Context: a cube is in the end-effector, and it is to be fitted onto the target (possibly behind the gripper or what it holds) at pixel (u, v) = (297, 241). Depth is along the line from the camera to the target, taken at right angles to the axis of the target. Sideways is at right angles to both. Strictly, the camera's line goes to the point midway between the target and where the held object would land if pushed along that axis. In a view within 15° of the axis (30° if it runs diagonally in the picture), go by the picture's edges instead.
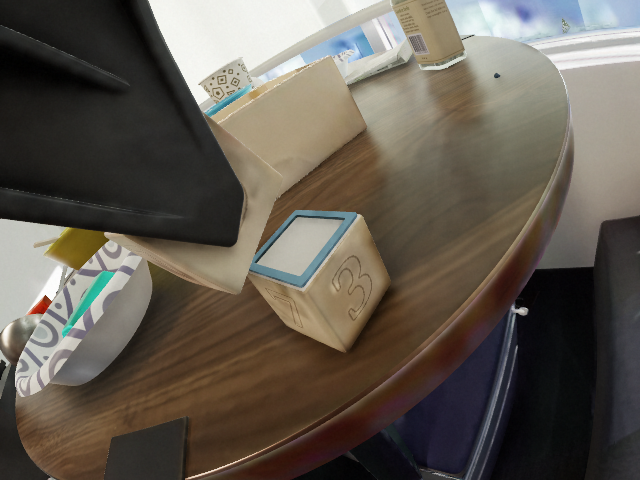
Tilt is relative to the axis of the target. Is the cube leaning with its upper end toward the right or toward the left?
Its upper end is leaning toward the left.
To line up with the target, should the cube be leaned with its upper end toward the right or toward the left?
Its upper end should be leaned toward the right.
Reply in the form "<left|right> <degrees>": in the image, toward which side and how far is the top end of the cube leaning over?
left 20
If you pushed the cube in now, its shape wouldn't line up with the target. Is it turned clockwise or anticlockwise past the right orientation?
It's turned anticlockwise past it.
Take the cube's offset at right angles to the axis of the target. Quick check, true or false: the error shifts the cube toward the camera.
True
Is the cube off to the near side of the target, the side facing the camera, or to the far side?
near
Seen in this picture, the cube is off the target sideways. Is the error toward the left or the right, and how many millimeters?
Toward the left, 13.2 mm
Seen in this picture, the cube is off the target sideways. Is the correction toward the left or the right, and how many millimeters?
Toward the right, 13.2 mm
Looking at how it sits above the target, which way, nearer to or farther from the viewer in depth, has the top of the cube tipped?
Toward the viewer
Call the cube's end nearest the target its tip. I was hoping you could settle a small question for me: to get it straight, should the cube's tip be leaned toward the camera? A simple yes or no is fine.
Yes
